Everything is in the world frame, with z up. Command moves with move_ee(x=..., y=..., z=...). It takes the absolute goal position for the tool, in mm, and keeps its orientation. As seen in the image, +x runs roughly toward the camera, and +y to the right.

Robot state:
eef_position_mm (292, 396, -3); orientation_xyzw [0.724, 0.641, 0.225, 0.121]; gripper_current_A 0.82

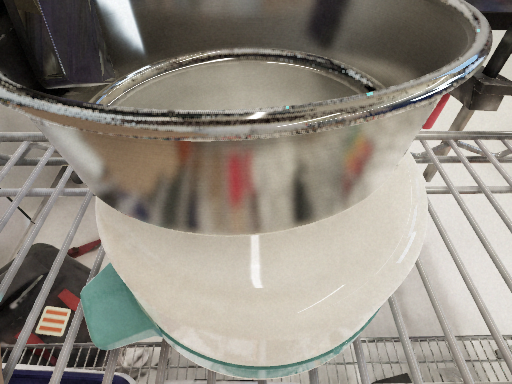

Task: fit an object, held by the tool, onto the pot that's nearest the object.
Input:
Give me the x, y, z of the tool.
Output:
(292, 396, -3)
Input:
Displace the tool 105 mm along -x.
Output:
move_ee(x=187, y=396, z=-3)
